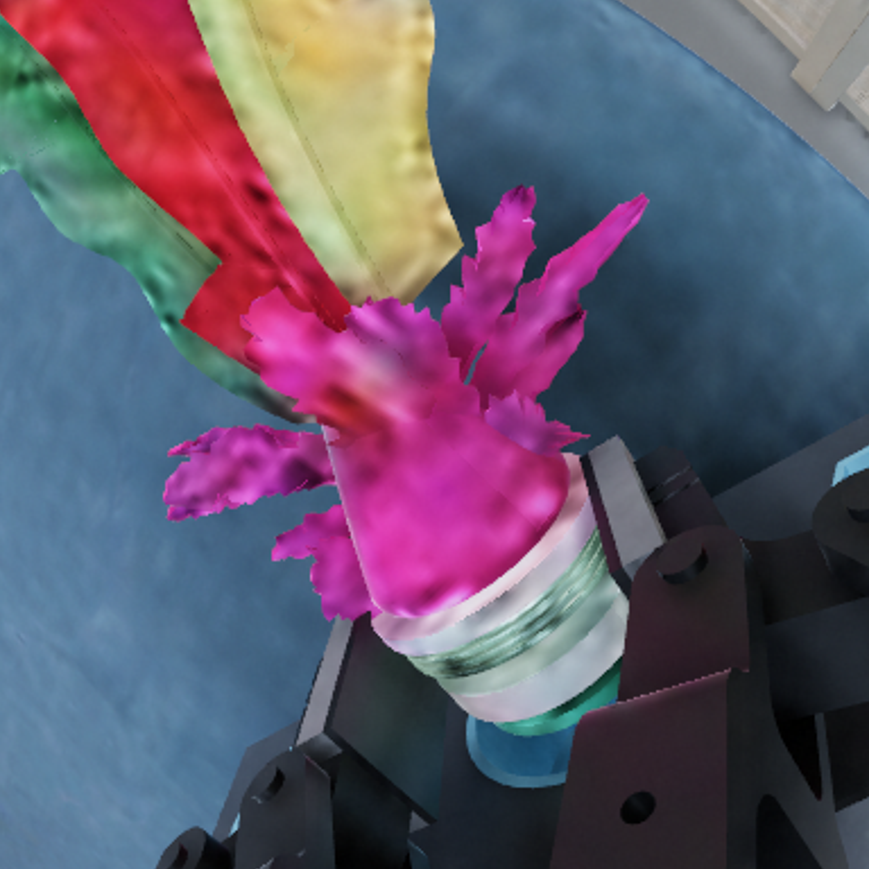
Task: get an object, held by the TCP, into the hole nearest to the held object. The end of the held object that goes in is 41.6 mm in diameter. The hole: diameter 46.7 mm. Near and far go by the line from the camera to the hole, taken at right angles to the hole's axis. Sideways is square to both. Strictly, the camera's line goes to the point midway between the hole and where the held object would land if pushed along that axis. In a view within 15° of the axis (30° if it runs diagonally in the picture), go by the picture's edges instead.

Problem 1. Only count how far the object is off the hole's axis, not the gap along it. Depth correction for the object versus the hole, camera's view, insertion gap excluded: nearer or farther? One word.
farther

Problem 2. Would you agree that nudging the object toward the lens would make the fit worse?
Yes
